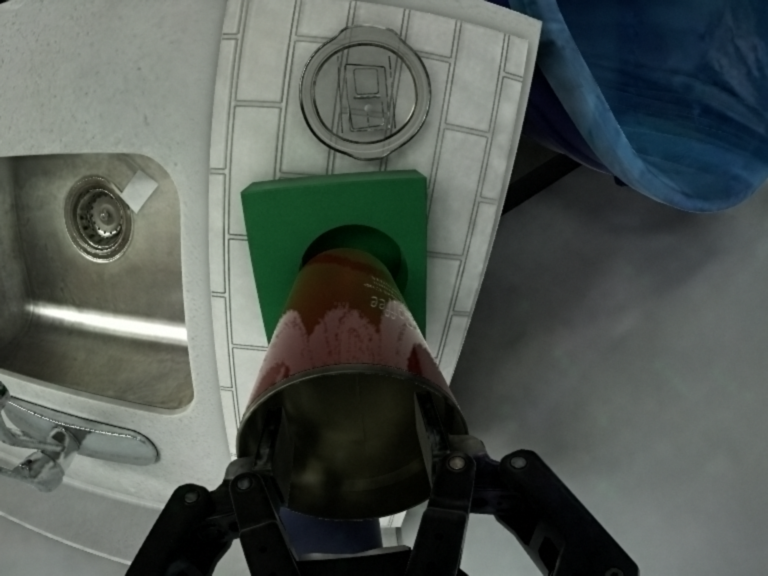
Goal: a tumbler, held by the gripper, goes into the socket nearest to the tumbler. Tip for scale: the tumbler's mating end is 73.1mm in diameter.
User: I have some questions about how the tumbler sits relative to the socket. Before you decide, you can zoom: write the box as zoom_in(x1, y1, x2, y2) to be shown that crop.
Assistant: zoom_in(220, 140, 620, 540)
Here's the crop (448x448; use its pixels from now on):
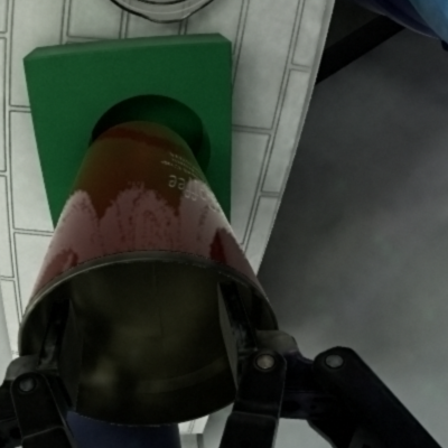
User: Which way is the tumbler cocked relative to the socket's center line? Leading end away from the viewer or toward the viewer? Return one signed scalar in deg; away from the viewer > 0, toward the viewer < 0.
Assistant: 1
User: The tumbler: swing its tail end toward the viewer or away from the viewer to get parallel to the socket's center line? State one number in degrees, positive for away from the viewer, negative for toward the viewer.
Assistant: 1
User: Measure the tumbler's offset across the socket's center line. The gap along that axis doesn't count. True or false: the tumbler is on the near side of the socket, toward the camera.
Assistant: False
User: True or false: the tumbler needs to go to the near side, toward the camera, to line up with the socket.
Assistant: True
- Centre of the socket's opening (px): (149, 154)
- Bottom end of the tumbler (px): (139, 174)
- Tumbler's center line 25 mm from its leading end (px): (140, 194)
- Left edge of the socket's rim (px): (88, 159)
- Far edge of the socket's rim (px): (153, 207)
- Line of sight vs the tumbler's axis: 26 degrees
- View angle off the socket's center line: 24 degrees
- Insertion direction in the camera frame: [-0.12, -0.43, 0.90]
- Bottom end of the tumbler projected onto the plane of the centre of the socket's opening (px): (139, 171)
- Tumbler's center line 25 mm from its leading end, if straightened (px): (140, 194)
